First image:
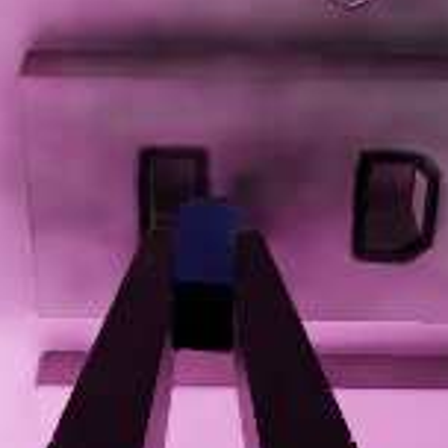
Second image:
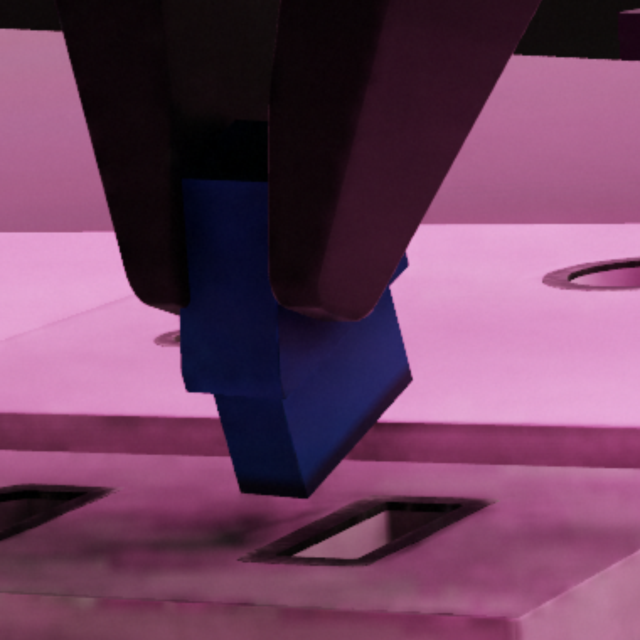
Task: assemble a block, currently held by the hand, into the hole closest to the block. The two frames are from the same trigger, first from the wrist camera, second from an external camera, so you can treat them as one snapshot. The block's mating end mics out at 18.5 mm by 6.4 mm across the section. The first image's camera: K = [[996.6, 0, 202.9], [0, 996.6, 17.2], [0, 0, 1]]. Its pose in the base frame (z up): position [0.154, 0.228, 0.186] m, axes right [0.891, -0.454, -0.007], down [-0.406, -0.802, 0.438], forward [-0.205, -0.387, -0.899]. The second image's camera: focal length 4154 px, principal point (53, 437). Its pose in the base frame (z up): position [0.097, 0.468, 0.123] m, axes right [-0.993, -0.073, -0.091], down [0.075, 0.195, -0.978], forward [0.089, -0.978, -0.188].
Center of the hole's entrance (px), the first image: (173, 206)
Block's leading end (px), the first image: (205, 251)
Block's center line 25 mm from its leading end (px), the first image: (203, 312)
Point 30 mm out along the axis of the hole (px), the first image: (166, 336)
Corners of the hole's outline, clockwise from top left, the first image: (149, 157), (196, 157), (195, 252), (151, 252)
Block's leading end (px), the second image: (327, 435)
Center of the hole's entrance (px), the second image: (371, 529)
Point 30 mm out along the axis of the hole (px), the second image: (342, 161)
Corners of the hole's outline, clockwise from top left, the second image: (272, 555), (384, 501), (467, 504), (357, 559)
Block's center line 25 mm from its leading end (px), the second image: (257, 167)
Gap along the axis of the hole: 7 mm
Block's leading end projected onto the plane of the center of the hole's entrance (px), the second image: (334, 516)
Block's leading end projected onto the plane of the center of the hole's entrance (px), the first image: (205, 225)
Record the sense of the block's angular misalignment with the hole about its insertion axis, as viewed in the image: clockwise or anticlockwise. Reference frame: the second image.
clockwise
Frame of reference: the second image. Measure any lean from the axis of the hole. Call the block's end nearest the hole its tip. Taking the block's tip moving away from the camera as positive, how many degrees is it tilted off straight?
18°
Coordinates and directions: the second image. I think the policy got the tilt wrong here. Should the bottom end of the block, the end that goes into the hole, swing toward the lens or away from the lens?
toward
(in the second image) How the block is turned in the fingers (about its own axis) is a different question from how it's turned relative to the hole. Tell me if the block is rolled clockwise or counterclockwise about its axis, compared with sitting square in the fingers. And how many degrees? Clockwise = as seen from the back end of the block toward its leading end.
Clockwise, 5°
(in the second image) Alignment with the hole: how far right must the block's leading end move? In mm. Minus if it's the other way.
3
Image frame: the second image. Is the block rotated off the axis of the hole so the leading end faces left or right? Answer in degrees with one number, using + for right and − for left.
9
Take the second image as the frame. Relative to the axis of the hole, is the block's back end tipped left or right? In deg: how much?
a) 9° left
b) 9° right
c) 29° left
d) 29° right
a
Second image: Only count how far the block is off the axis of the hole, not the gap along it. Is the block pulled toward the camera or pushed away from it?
pushed
